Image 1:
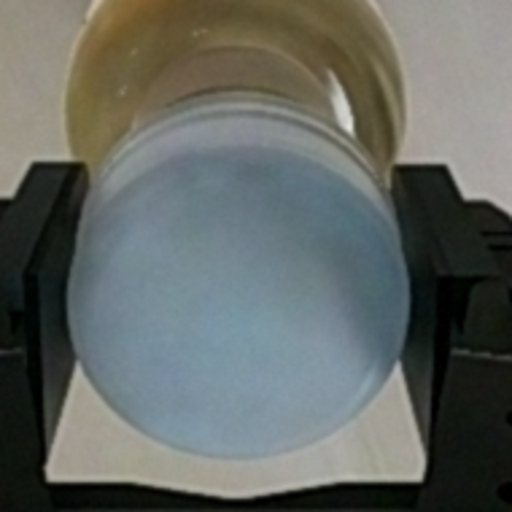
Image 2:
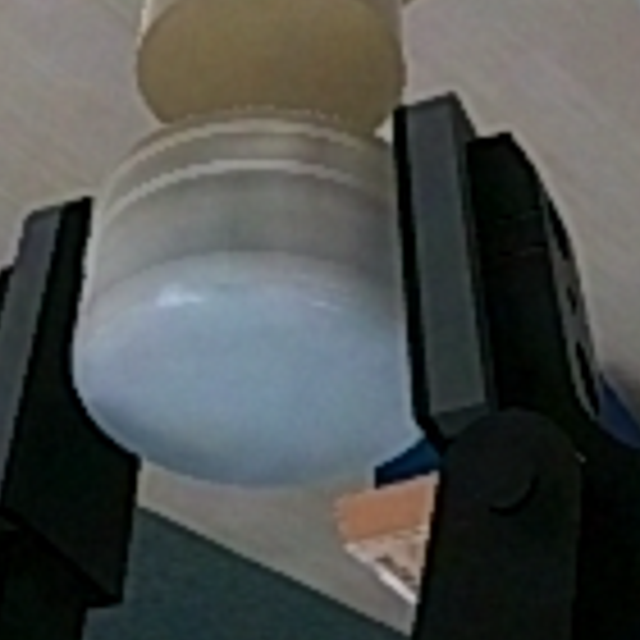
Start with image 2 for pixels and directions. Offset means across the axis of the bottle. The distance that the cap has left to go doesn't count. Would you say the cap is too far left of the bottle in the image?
No
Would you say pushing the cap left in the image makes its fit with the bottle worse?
No
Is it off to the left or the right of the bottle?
right
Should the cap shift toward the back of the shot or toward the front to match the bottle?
Toward the front
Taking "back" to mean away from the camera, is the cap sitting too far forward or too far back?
too far back
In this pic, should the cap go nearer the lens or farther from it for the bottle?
Nearer
